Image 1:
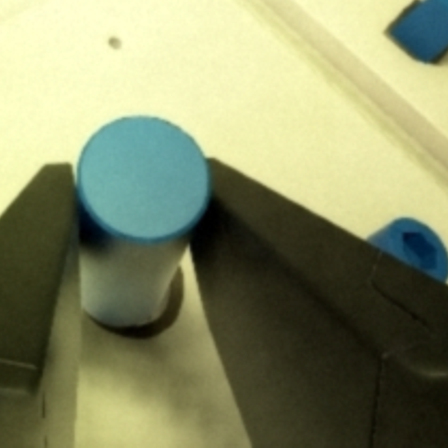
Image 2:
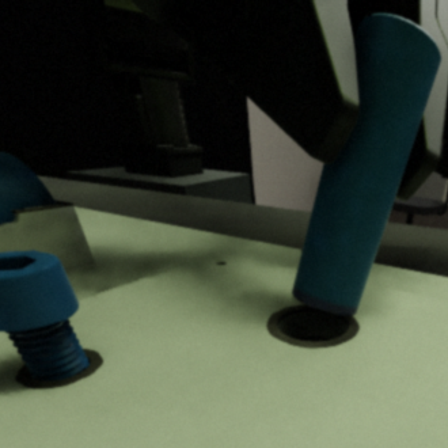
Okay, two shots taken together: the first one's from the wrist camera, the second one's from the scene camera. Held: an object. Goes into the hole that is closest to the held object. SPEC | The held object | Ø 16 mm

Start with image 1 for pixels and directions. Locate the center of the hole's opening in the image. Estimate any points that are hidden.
(128, 275)
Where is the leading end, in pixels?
(118, 278)
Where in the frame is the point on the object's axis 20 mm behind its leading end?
(126, 245)
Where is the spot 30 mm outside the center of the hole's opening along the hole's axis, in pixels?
(204, 207)
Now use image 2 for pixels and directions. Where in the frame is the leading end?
(324, 304)
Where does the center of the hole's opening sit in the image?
(313, 323)
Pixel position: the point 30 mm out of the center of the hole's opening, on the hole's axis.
(314, 174)
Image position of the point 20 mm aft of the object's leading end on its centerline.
(350, 214)
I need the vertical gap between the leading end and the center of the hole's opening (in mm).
3.6
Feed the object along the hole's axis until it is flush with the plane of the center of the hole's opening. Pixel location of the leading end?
(323, 318)
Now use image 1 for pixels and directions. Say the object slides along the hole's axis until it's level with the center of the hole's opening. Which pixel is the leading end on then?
(111, 285)
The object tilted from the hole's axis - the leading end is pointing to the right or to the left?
right
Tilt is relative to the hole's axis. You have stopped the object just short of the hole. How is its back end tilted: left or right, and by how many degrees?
Left, 18°
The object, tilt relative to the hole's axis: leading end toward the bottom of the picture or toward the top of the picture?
up
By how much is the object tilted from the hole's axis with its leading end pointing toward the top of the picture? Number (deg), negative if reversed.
6
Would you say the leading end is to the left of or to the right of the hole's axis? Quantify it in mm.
3.4 mm left
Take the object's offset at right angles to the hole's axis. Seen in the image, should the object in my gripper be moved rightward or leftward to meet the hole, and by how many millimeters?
Rightward, 3.4 mm
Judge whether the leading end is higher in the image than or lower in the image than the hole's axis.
lower
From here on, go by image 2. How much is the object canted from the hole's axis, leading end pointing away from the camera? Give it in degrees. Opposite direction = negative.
-12
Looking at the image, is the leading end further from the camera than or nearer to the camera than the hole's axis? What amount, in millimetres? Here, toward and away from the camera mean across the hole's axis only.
3.1 mm further
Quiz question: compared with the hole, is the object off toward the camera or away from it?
Away from it
